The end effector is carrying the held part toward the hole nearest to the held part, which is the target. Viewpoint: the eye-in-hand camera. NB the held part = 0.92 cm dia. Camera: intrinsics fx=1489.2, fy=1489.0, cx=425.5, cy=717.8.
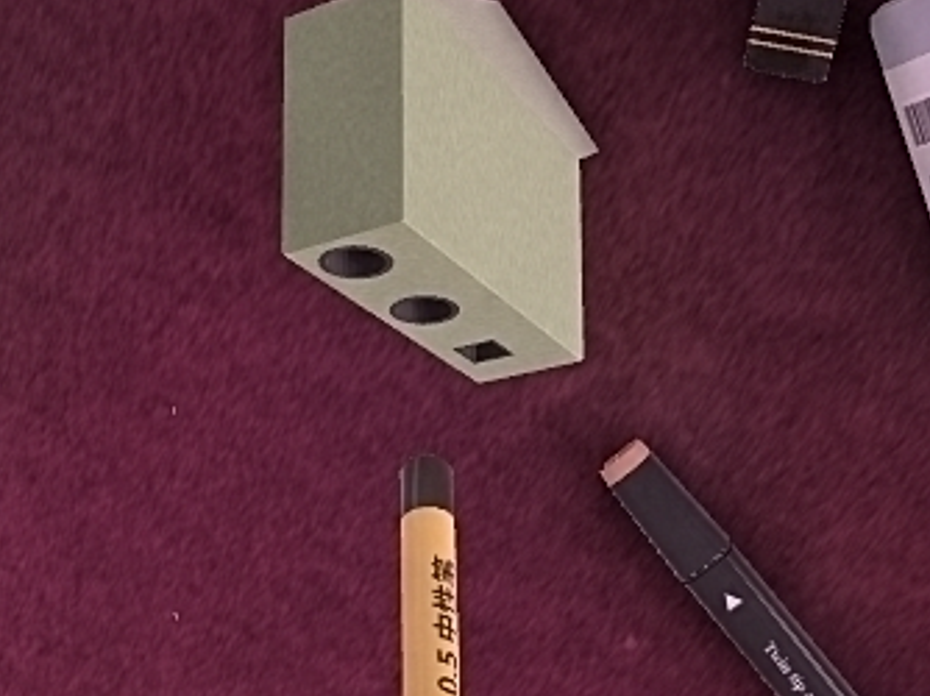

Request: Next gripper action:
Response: Tilt the held part's back end 20° further from the camera, pivoting on its leading end. Move the held part 6 mm further from the camera. Then guide it straight in.
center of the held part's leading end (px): (426, 467)
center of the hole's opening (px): (424, 310)
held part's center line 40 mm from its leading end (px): (430, 661)
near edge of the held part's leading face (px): (426, 451)
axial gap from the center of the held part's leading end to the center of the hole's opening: 32 mm
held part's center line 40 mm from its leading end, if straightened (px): (427, 689)
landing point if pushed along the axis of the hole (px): (425, 297)
